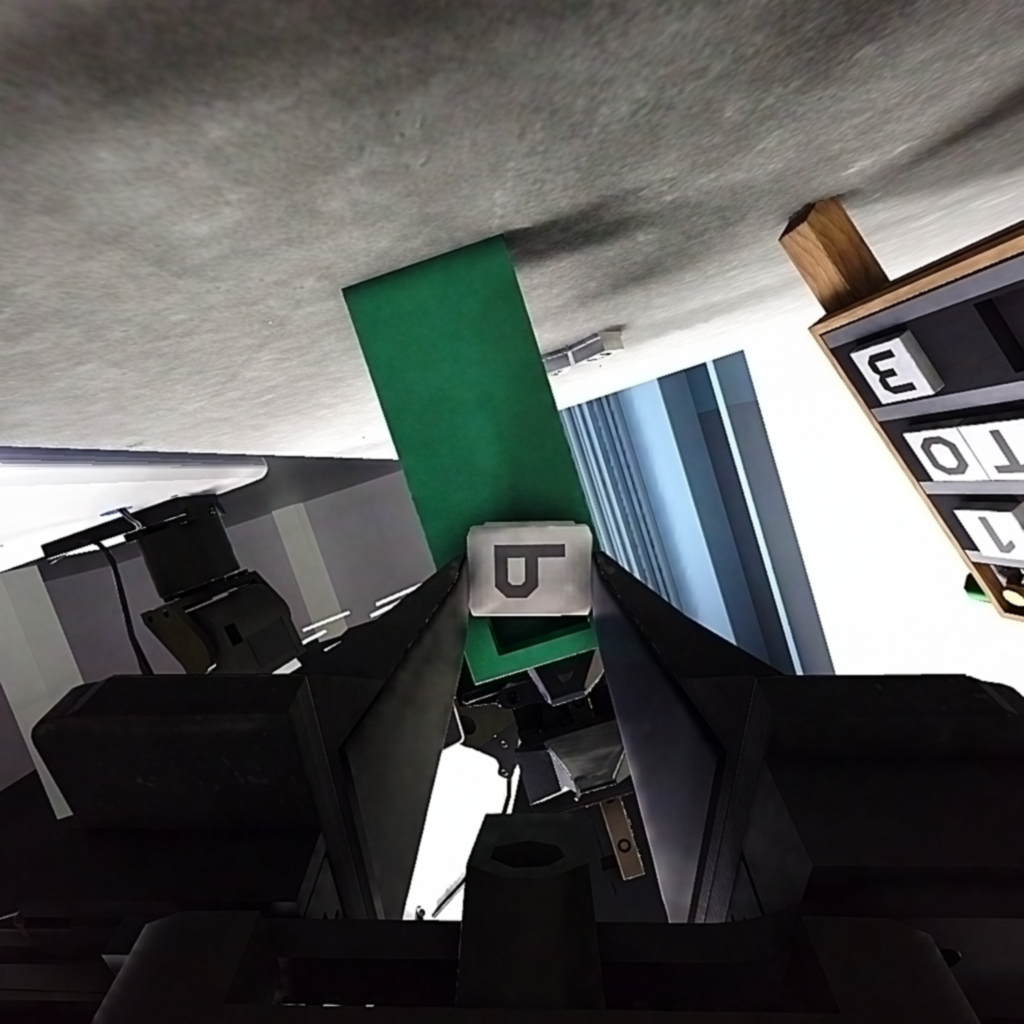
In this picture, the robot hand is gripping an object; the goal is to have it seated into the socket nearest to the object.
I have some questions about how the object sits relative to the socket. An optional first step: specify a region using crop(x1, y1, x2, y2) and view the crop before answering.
crop(400, 440, 710, 750)
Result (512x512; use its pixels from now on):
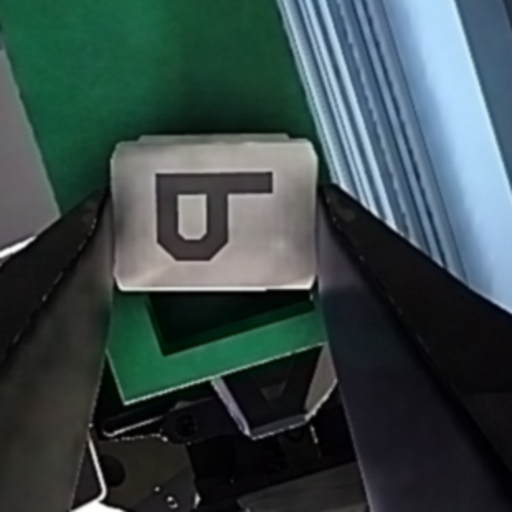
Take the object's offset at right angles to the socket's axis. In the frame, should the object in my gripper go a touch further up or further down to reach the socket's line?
down
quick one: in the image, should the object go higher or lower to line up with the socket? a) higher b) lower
b
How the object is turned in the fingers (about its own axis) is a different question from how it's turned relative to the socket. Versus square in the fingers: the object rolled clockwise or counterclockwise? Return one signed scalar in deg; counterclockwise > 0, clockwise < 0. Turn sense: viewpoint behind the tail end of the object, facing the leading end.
0
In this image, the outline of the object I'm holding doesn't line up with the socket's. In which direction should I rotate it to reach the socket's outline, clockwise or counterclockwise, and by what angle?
Counterclockwise, 17°.
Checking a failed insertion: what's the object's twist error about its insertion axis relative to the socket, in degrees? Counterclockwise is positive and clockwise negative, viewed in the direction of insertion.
-17°
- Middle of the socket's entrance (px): (215, 262)
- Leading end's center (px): (214, 203)
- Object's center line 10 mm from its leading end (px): (214, 215)
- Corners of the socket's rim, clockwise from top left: (114, 213), (269, 164), (315, 310), (162, 357)
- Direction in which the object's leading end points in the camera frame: [0.03, -0.09, 1.00]
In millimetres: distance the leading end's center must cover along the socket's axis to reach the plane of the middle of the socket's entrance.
Hard to tell when looking along the axis: about 0 to 14 mm. A side view would settle it.
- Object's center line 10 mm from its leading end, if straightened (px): (215, 215)
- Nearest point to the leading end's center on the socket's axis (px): (215, 267)
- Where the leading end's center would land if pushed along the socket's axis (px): (214, 198)
